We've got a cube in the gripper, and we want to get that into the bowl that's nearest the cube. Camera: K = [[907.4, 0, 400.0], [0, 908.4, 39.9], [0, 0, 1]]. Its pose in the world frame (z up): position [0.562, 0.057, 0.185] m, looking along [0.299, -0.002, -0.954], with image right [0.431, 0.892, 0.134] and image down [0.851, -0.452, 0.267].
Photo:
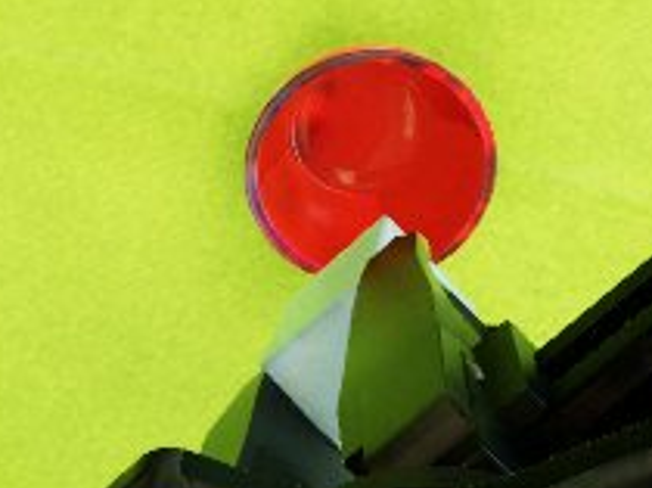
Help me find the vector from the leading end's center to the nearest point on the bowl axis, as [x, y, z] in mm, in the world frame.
[-15.7, 8.2, 0.0]
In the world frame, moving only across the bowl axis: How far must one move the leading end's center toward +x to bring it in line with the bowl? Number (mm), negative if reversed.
-15.7
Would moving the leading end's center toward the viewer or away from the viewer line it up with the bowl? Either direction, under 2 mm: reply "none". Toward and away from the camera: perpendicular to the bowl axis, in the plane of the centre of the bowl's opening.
Toward
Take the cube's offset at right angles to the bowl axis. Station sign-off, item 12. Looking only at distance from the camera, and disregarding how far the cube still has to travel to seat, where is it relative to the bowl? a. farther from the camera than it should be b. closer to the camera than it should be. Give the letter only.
a
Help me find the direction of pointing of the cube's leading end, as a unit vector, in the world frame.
[0.19, 0.12, -0.97]
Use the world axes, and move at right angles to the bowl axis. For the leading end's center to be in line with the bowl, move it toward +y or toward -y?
+y
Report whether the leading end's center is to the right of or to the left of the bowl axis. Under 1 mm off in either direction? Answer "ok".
Left
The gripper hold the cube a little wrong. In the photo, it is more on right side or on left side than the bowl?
Left side
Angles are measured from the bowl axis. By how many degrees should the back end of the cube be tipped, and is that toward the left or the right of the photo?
9.7°, toward the right.
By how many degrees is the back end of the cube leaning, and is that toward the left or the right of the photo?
9.7°, toward the left.
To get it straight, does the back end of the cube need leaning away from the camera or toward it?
Away from the camera
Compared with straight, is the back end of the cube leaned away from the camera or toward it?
Toward the camera
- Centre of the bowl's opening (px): (373, 172)
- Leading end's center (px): (381, 304)
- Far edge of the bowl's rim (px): (396, 272)
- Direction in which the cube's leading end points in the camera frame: [0.06, -0.15, 0.99]
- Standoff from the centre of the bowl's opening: 15.9 mm
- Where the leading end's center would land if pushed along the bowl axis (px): (371, 258)
